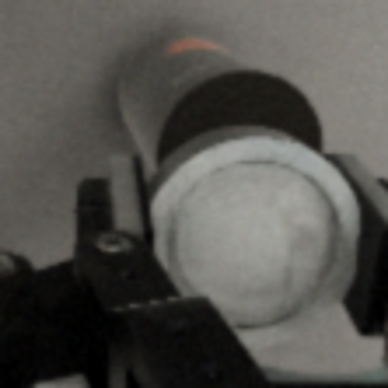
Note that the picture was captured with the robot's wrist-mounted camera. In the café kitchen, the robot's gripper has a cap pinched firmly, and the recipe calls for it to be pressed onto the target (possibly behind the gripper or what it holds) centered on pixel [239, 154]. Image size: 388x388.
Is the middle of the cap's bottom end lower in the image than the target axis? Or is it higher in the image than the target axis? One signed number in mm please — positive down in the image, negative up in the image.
6

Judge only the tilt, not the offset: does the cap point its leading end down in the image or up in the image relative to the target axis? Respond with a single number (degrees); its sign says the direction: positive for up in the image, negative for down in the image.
-3

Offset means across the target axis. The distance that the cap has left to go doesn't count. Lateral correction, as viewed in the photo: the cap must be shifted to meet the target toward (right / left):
Right

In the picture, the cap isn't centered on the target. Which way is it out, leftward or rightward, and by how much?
Leftward, 9 mm

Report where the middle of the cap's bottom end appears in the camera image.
[238, 227]

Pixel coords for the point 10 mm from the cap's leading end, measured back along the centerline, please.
[248, 242]

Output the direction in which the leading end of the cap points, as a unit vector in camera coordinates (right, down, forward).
[0.02, -0.27, 0.96]

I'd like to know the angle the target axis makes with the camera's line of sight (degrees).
20°

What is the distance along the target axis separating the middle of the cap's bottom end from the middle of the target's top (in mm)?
36 mm

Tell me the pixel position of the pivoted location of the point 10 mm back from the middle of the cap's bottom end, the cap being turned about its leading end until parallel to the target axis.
[251, 245]

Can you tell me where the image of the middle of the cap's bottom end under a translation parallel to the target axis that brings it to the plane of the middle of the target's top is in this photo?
[201, 177]

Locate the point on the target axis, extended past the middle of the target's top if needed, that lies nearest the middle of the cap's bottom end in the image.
[285, 199]
